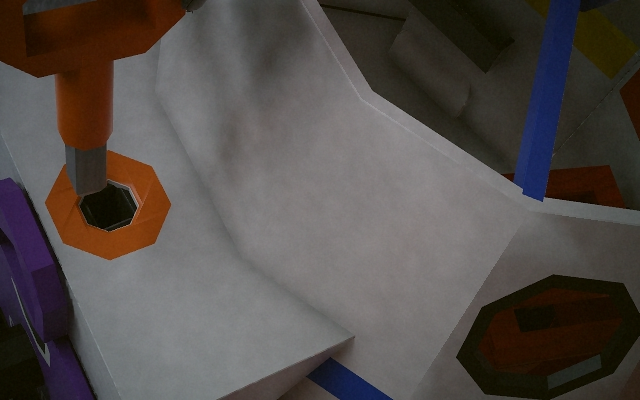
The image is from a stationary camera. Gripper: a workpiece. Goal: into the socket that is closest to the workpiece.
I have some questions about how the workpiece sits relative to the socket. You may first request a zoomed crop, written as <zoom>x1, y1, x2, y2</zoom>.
<zoom>0, 70, 210, 280</zoom>
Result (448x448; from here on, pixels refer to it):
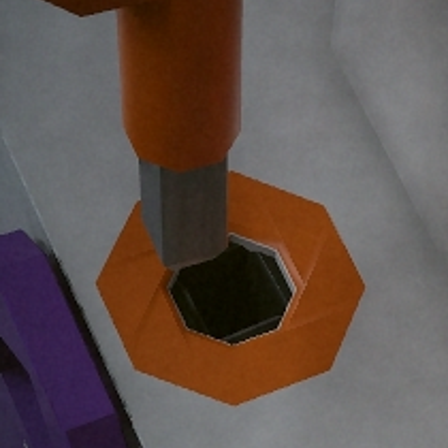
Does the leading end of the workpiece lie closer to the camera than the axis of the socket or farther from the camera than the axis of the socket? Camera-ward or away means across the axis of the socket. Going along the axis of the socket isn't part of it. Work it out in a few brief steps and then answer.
Bottom at (184, 248), socket at (232, 285)
Gap along the axis ≈ 18.2 mm
Pushed straight in, it lands at (180, 314)
Its miss has a component of 33.5 px closer to the camera
Scale that way ≈ 6.87 px/mm
Offset = 33.5 / 6.87 = 4.9 mm
=> closer
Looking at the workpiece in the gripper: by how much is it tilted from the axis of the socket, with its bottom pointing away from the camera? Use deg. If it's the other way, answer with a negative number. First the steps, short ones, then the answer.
Bottom at (184, 248)
30 mm back along its center line: (181, 82)
If it were straight, that would be at (193, 118)
The difference has a component of 36.7 px farther from the camera
At about 7.76 px/mm, that's 36.7 / 7.76 = 4.7 mm
Its top leans asin(4.7 / 30) = 9° that way, so its bottom points closer to the camera
=> -9
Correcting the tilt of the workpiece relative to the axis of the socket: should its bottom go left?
yes
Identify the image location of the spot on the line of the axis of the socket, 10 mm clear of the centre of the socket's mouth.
(236, 249)
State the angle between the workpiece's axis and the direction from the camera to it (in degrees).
37
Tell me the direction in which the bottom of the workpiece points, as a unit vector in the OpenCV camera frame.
[-0.18, 0.60, 0.78]
